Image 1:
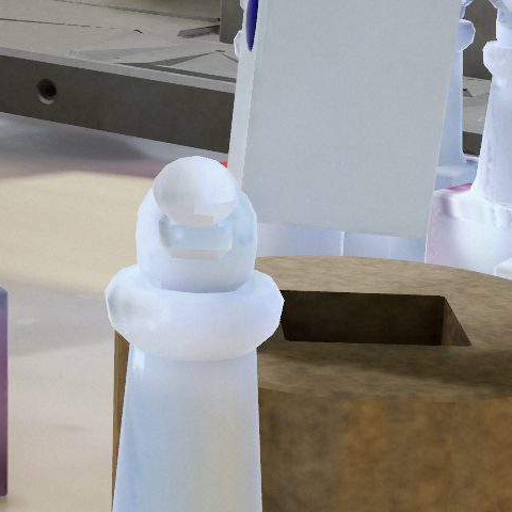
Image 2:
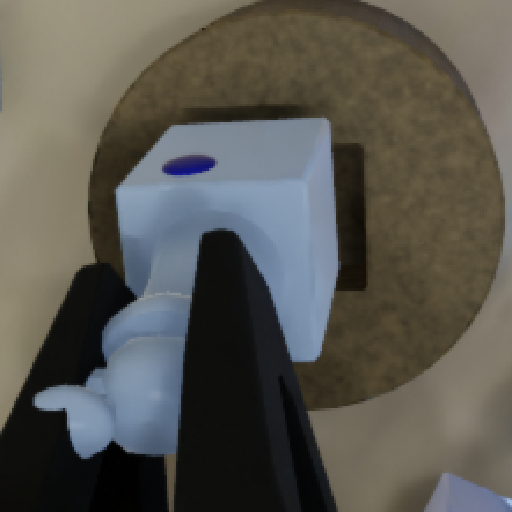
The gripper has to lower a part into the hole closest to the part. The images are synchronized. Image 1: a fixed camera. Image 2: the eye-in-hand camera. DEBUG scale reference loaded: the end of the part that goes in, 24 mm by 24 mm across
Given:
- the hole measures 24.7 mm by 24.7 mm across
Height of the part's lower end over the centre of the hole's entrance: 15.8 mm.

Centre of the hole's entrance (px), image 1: [369, 317]
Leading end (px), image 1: [323, 207]
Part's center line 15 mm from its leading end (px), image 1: [337, 95]
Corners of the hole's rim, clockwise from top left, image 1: [272, 289], [444, 295], [473, 346], [285, 341]
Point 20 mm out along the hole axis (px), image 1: [378, 173]
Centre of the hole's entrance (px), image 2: [288, 219]
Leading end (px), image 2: [254, 197]
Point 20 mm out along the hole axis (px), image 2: [276, 252]
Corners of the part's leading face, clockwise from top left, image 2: [168, 124], [329, 115], [339, 270], [183, 273]
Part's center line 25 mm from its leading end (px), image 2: [227, 253]
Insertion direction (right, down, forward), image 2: [0.21, -0.23, 0.95]
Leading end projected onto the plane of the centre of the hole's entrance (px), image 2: [265, 175]
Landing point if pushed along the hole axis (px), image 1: [317, 322]
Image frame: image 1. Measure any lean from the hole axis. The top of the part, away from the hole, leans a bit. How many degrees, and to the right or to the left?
4° to the right
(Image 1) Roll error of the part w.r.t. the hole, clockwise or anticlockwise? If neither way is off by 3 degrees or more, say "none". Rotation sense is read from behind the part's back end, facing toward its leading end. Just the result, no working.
none
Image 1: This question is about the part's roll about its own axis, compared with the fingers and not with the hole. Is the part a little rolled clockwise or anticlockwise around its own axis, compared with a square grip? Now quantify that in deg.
8 degrees clockwise
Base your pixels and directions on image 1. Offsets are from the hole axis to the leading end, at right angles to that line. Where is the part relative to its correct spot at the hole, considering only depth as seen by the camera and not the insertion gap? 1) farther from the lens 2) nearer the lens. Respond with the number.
2
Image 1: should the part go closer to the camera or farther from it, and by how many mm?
farther from the camera, 4.3 mm
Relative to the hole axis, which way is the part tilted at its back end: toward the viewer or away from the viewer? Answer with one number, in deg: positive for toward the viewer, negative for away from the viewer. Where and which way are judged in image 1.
+1
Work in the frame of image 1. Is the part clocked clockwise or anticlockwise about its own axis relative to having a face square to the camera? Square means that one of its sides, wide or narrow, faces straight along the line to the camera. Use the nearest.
Anticlockwise
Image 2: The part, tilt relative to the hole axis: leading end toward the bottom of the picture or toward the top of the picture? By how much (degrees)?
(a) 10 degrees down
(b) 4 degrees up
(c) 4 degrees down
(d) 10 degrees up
b
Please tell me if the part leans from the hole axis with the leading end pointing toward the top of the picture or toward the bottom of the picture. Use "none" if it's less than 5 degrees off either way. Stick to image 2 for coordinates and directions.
none
